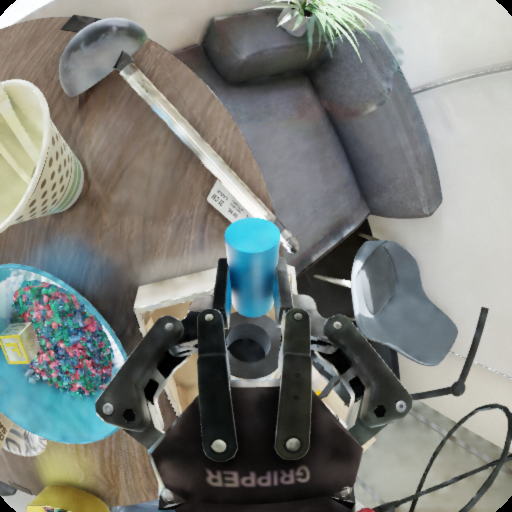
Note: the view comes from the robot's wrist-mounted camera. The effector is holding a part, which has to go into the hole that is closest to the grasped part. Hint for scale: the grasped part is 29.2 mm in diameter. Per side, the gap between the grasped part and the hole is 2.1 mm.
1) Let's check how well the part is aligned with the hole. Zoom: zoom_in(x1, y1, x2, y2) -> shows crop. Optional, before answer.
zoom_in(170, 210, 390, 430)
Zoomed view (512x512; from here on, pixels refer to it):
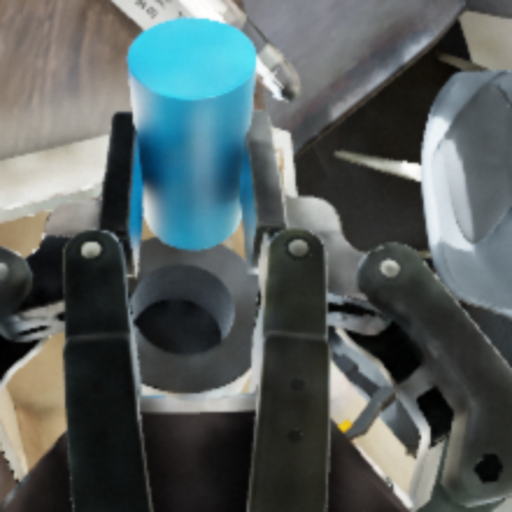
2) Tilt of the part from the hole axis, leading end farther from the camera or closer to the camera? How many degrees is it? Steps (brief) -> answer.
Leading end at (193,210)
50 mm back along its center line: (192,85)
If it were straight, that would be at (216,84)
The difference has a component of 4.7 px closer to the camera
At about 2.74 px/mm, that's 4.7 / 2.74 = 1.7 mm
Its back end leans asin(1.7 / 50) = 2° that way, so its leading end points farther from the camera
So: 2° farther
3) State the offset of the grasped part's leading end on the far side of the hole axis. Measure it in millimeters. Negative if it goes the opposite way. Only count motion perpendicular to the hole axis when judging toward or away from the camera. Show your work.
Leading end at (193,210), hole at (183,307)
Gap along the axis ≈ 29.5 mm
Pushed straight in, it lands at (183,260)
Its miss has a component of 46.3 px farther from the camera
Scale that way ≈ 2.58 px/mm
Offset = 46.3 / 2.58 = 17.9 mm
So: 17.9
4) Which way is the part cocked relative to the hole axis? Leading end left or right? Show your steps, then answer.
Leading end at (193,210)
50 mm back along its center line: (192,85)
If it were straight, that would be at (216,84)
The difference has a component of 23.4 px left
At about 4.23 px/mm, that's 23.4 / 4.23 = 5.5 mm
Its back end leans asin(5.5 / 50) = 6° that way, so its leading end points right
So: Right
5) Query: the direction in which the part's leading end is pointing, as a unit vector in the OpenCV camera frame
[0.00, 0.72, 0.69]
